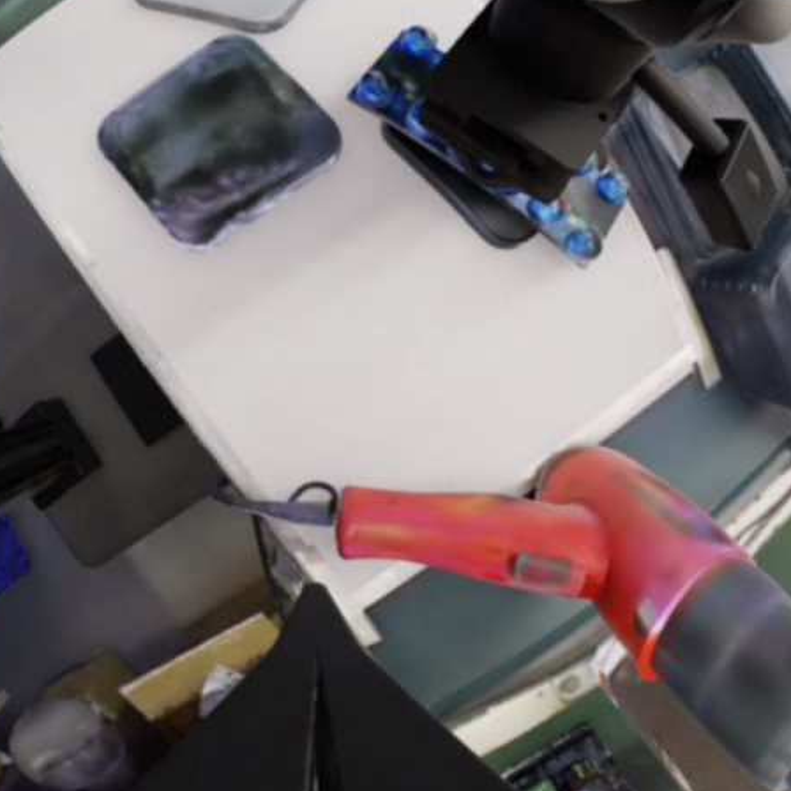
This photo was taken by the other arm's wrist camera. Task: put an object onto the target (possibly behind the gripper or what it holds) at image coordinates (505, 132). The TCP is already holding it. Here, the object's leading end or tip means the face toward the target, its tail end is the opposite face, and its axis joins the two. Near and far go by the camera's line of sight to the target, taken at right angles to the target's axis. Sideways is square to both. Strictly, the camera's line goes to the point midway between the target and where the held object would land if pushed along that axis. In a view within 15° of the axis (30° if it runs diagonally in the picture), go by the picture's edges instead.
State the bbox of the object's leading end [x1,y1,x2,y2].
[346, 34, 622, 270]

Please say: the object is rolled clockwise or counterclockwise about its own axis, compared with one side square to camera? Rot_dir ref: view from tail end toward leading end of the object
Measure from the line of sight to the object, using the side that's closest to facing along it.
counterclockwise

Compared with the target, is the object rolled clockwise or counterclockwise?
counterclockwise

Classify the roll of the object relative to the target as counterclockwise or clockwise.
counterclockwise

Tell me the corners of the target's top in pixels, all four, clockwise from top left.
(371, 116), (493, 30), (618, 157), (512, 256)

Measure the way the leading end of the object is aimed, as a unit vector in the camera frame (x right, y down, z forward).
[-0.04, -0.29, 0.96]

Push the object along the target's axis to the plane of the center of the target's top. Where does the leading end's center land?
(492, 149)

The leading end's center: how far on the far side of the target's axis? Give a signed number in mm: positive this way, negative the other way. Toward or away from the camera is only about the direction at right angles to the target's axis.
-17

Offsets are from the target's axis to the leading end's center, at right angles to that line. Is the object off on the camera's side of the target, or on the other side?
the camera's side

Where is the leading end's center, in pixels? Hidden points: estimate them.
(497, 144)

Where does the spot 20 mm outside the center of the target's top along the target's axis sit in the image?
(518, 119)
